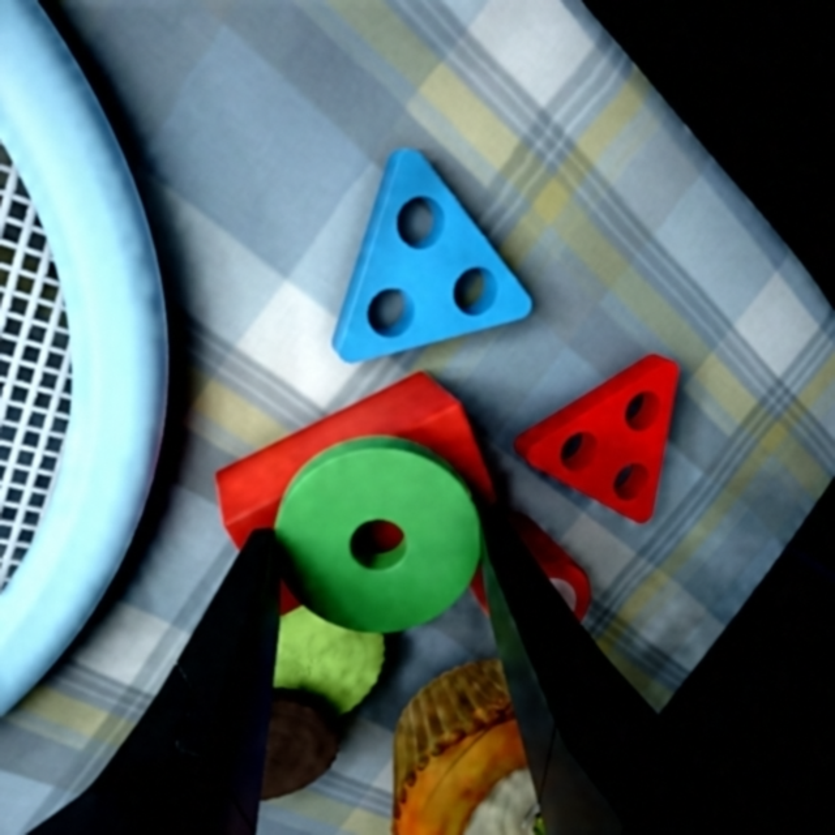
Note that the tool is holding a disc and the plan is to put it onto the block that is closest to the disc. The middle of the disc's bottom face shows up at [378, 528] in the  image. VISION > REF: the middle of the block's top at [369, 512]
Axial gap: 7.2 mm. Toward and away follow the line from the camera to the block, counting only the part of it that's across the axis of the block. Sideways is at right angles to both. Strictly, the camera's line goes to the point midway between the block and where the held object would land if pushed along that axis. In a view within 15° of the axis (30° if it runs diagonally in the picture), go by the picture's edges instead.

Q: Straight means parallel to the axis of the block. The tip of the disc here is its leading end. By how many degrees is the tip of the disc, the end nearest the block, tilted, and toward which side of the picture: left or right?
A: 13° to the right

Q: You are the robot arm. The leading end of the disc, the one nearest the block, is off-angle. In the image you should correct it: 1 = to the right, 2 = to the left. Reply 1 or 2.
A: 2

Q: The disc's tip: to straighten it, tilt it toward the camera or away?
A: Toward, by 8°.

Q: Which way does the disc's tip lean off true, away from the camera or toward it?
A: Away

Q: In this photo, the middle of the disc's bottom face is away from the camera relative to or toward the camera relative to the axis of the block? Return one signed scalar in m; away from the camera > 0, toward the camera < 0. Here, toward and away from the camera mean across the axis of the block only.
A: 0.000

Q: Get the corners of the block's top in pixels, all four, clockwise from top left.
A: [219, 523], [461, 400], [501, 503], [279, 621]

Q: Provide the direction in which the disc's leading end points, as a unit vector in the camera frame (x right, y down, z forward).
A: [-0.05, -0.32, 0.95]

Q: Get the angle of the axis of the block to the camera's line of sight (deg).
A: 31°

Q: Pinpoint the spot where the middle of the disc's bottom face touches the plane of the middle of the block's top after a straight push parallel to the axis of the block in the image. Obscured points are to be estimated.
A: [370, 513]
